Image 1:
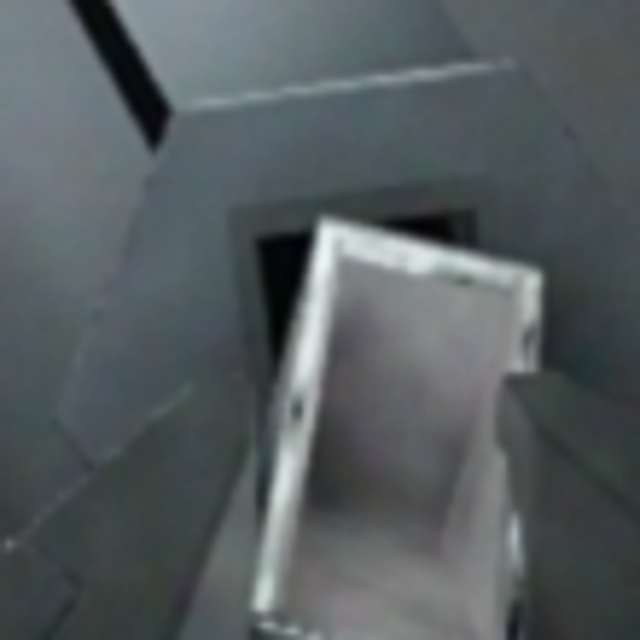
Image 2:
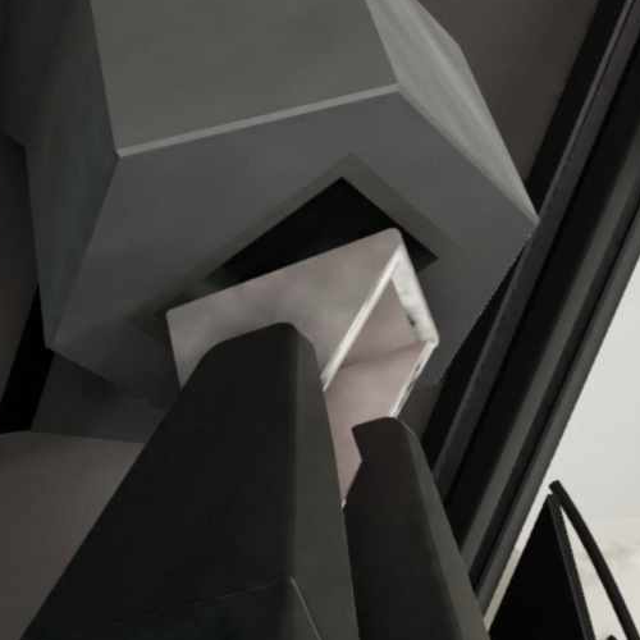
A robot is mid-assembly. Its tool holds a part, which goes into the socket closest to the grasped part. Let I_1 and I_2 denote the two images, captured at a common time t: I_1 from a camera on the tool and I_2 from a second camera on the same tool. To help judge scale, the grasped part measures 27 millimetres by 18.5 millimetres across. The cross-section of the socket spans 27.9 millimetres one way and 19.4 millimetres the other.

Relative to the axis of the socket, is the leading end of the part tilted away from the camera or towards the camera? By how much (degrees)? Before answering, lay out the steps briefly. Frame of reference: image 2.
If it were straight, the part would be seen about 49° from end-on
It's seen about 49° from end-on
Its back end leans 49 - 49 = 0°
=> 0 degrees

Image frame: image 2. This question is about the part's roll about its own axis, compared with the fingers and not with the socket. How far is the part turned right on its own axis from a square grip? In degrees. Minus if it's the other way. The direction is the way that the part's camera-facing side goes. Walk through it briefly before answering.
Across its leading end, its midline runs from [195, 359] to [416, 277]
Square in the fingers, that would run from [210, 375] to [406, 259]
So it's rolled about 15° right
=> 15

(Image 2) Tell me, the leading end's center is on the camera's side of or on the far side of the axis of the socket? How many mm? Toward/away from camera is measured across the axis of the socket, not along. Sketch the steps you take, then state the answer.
Image 2: leading end at [306, 318], socket at [299, 285]
Image 1: leading end at [386, 394], socket at [381, 379]
Let g be the gap along the axis, d the offset away from image 2's camera, and s the offset to the right in image 2
s ≈ -0.2 mm
In image 2 it looks 3.9 mm out along the axis: 0.74 g + 0.68 d = 3.9
In image 1 it looks -0.1 mm across the axis (right is positive): 0.73 d + 0.68 s = -0.1
Solving: g = 5.2 mm, d = 0.0 mm
=> 0.0 mm

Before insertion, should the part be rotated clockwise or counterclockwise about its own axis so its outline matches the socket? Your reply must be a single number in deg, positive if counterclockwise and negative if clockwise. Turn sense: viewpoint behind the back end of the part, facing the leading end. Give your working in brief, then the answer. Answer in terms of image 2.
Across its leading end, its midline runs from [195, 359] to [416, 277]
Matched to the socket, that would run from [218, 380] to [398, 253]
So it's rolled about 22° clockwise
=> 22

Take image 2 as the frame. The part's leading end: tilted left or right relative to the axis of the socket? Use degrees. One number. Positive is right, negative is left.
0
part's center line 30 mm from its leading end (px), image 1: [430, 492]
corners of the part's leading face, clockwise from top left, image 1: [320, 213], [536, 266], [450, 568], [242, 517]
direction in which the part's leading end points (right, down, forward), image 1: [0.03, -0.15, 0.99]
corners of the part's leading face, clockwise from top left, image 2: [165, 311], [397, 225], [434, 324], [223, 403]
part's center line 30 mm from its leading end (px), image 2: [368, 535]
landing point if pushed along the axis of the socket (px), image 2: [297, 286]
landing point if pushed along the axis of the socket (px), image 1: [381, 381]
